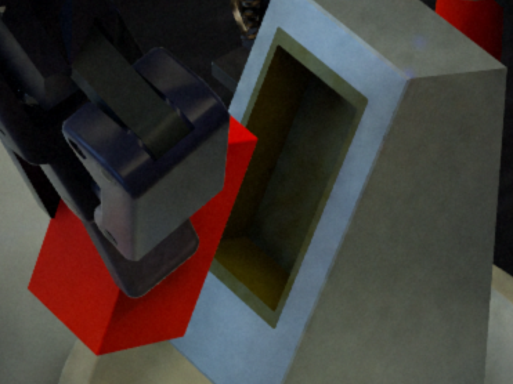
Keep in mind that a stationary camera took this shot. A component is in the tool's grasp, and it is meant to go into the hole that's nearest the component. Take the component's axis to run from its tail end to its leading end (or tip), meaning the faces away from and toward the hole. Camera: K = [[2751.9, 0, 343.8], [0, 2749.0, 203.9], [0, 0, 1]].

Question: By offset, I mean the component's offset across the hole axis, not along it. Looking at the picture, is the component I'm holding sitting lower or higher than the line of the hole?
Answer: lower

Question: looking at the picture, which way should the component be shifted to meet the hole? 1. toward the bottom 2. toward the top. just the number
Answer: 2

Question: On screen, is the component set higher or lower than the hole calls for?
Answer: lower

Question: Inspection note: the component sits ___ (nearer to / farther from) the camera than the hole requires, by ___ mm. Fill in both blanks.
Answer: Farther from, 6.5 mm

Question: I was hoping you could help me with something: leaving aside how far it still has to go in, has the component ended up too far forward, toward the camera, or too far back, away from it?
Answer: back
